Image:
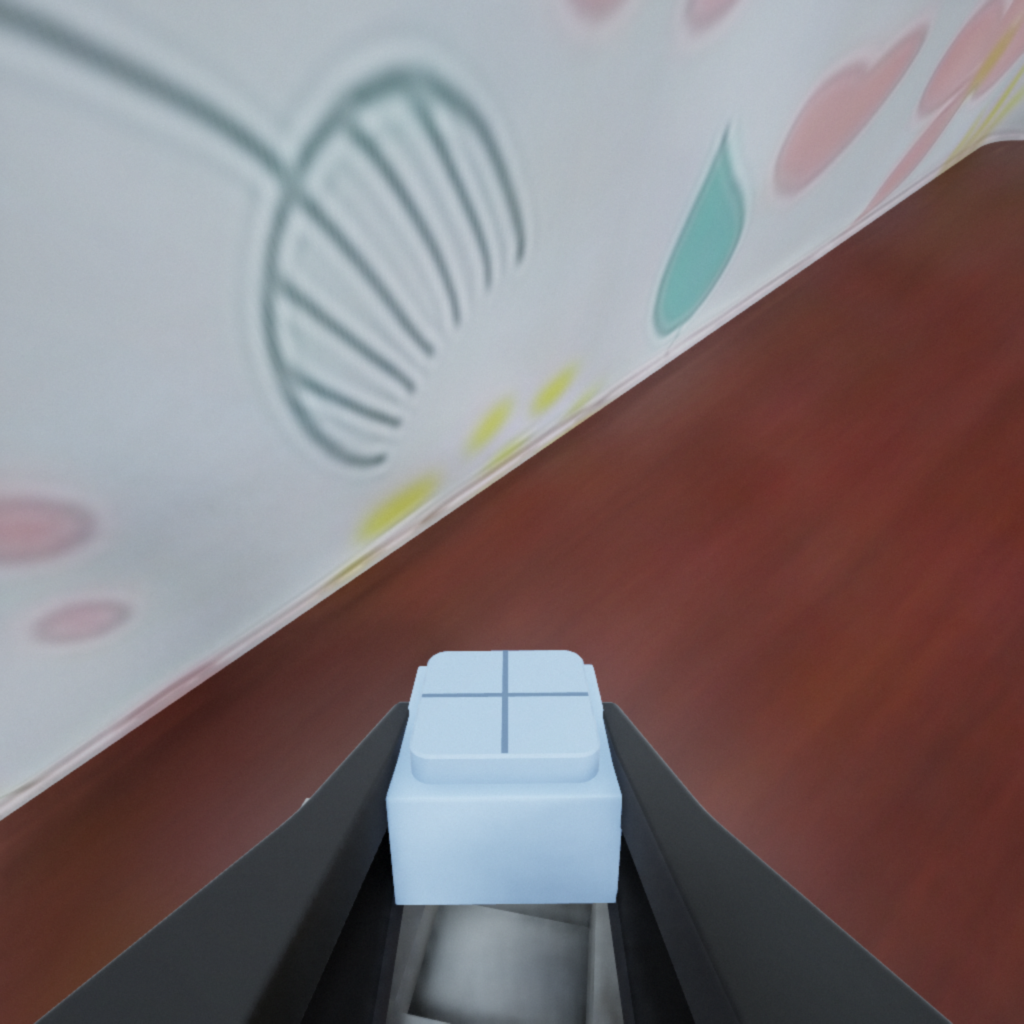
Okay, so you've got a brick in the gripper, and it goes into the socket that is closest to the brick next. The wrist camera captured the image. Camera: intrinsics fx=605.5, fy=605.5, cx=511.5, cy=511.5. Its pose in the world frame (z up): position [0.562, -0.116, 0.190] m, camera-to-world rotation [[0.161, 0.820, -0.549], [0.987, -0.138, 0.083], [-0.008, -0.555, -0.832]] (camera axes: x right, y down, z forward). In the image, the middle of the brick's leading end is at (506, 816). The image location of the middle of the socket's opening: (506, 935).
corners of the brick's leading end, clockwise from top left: (423, 751), (589, 750), (617, 903), (394, 906)
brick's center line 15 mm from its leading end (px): (505, 742)
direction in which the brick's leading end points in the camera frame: [0.01, 0.95, 0.32]
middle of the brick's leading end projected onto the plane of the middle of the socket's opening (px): (495, 945)

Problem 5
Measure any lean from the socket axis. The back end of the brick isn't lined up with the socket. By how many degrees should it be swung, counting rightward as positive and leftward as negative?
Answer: +4°

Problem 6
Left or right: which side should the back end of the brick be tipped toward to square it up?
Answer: Right

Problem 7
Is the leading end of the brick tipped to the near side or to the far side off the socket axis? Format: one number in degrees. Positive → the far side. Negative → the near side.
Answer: 1

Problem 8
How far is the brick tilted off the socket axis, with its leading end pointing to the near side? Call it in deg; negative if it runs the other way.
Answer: -1

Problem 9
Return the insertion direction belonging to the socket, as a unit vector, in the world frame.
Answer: [0.60, -0.17, -0.78]

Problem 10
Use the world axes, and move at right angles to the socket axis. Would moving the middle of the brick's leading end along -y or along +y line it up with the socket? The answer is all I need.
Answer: +y

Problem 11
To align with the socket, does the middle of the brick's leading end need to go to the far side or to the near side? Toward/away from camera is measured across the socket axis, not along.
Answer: far side

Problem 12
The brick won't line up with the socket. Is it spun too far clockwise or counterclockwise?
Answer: It's spun 9° too far counterclockwise.

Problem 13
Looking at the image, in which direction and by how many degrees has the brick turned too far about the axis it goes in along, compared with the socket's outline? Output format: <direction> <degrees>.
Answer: counterclockwise 9

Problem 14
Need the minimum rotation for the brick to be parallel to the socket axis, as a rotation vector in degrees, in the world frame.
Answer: [-4, 0, -3]
